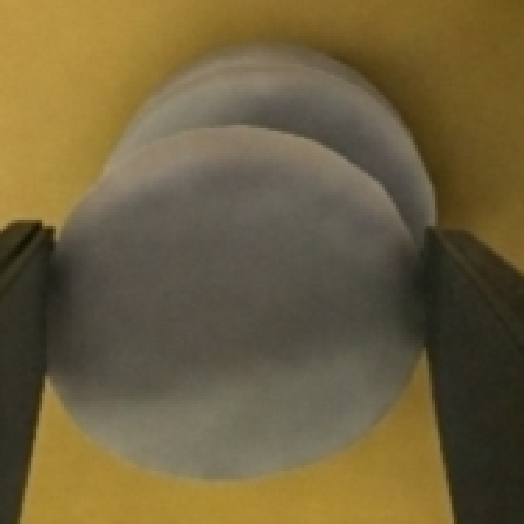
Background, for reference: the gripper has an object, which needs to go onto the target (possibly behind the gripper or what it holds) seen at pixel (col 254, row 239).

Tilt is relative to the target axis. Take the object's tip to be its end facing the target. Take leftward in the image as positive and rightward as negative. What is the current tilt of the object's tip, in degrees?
14°

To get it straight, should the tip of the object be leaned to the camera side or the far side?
Lean it 4° to the far side.
